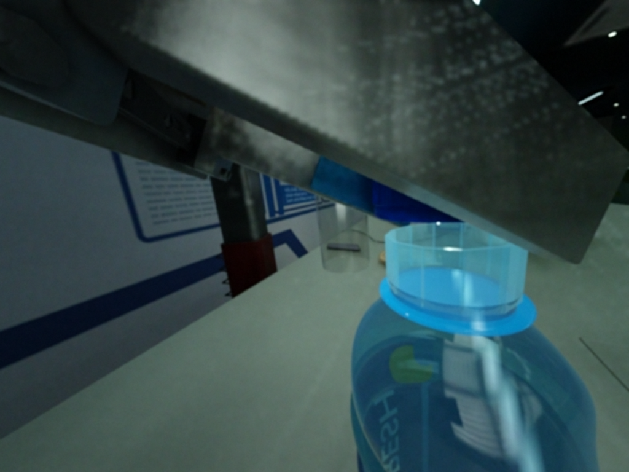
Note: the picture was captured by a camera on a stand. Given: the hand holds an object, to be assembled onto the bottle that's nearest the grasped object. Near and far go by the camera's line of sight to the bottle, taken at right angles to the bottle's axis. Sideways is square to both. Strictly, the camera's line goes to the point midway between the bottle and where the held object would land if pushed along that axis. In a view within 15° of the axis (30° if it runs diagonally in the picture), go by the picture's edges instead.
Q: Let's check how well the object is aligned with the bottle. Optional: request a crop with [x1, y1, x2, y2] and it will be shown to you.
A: [360, 110, 620, 370]
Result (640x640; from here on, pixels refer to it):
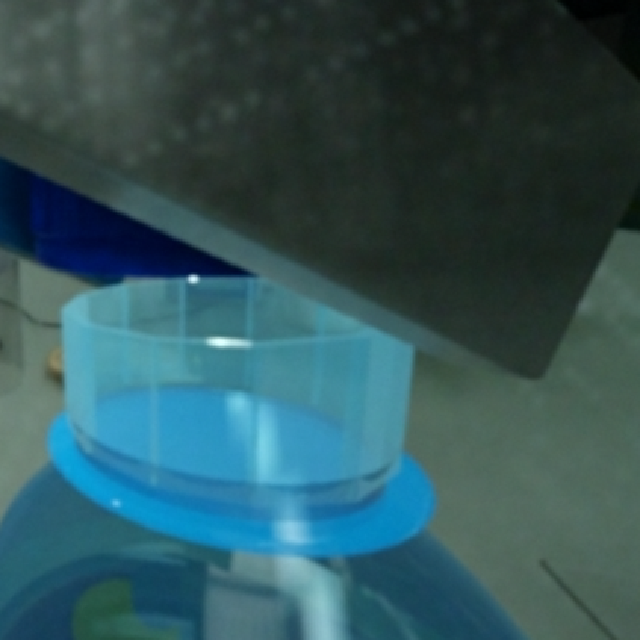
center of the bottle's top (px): [210, 303]
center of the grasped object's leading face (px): [197, 254]
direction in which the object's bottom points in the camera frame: [0.09, 0.98, 0.20]
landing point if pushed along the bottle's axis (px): [196, 298]
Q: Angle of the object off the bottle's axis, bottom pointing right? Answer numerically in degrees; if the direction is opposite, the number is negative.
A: -1
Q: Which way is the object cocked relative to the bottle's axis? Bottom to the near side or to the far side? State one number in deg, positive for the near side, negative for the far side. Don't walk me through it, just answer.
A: +1
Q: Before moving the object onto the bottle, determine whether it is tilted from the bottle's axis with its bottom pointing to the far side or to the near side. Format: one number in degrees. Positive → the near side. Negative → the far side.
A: +1
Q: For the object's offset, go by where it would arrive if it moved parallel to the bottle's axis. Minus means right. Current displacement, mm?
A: 2 mm
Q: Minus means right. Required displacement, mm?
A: -2 mm
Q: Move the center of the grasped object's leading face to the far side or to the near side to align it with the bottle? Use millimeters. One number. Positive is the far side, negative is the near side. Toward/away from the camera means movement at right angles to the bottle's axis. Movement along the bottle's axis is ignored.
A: -3
